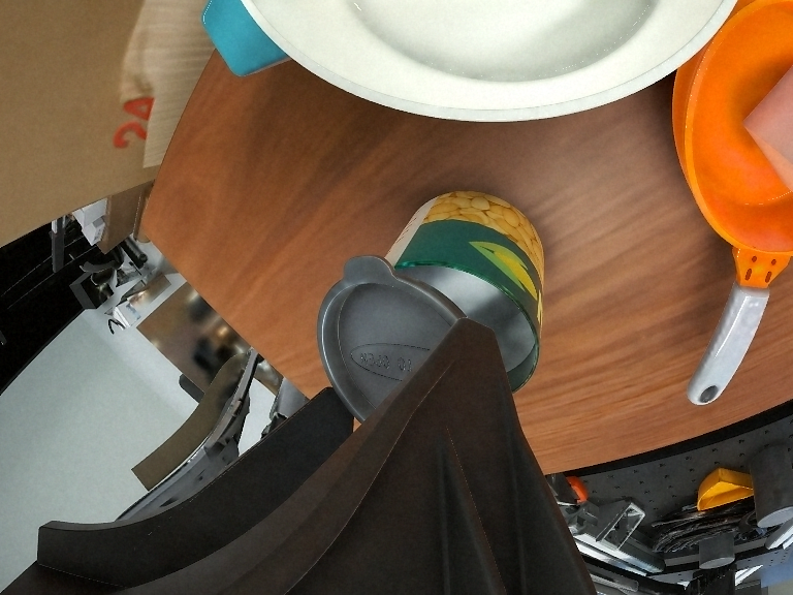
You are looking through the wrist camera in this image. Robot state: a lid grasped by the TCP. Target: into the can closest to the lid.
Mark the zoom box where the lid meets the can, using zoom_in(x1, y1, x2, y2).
zoom_in(220, 130, 620, 530)
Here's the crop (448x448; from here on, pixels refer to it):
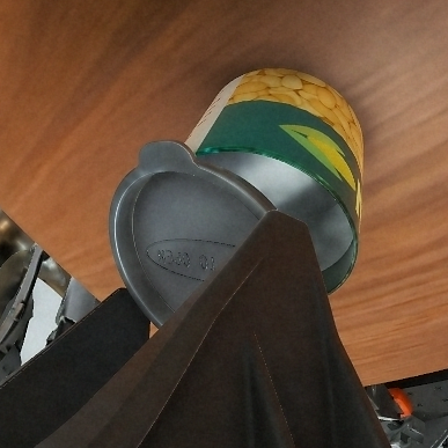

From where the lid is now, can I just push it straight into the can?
Not yet. Swing the lid's tail end 18 deg to the right and 8 deg away from the viewer, pivoting on its leading end. Shift the lid 8 mm to the right and 3 mm toward the viewer. Then guide it straight in.

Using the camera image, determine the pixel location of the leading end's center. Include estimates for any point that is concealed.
(210, 260)

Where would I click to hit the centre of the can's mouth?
(250, 240)

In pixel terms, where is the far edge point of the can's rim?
(224, 296)

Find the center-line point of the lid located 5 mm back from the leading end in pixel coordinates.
(200, 268)

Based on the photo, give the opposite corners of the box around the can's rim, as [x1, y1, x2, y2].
[154, 151, 354, 305]

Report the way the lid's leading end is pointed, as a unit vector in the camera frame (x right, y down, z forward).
[0.58, -0.35, 0.74]

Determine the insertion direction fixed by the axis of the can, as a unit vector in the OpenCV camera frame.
[0.34, -0.59, 0.73]

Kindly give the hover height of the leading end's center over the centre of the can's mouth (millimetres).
10 mm

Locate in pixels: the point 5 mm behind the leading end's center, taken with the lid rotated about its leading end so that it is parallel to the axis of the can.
(204, 273)

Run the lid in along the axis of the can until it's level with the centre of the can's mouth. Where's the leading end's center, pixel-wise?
(221, 236)

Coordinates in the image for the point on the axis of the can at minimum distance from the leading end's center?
(240, 265)
